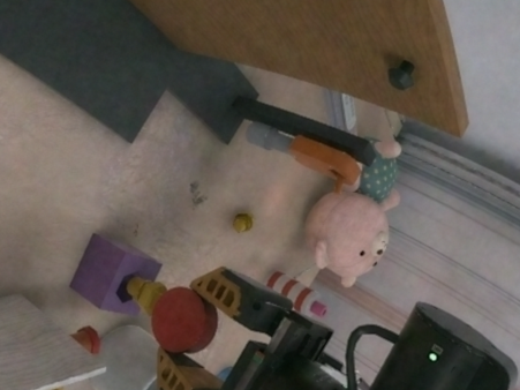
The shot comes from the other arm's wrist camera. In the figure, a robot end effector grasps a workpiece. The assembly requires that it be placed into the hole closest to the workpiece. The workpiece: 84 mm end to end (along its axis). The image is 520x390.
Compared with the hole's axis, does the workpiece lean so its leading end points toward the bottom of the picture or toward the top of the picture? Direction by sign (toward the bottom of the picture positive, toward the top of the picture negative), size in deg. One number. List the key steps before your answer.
Leading end at [133, 284]
50 mm back along its center line: [175, 314]
If it were straight, that would be at [175, 313]
The difference has a component of 0.8 px toward the bottom of the picture
At about 1.34 px/mm, that's 0.8 / 1.34 = 0.6 mm
Its tail end leans asin(0.6 / 50) = 1° that way, so its leading end points toward the top of the picture
=> -1

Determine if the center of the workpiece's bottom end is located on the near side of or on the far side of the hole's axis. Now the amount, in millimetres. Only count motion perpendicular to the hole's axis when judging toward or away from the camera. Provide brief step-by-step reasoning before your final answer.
Leading end at [133, 284], hole at [130, 287]
Gap along the axis ≈ 1.8 mm
Pushed straight in, it lands at [131, 283]
Its miss has a component of 0.8 px to the near side
Scale that way ≈ 0.8 px/mm
Offset = 0.8 / 0.8 = 1.0 mm
=> 1.0 mm to the near side

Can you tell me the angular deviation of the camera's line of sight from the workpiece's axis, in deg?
51
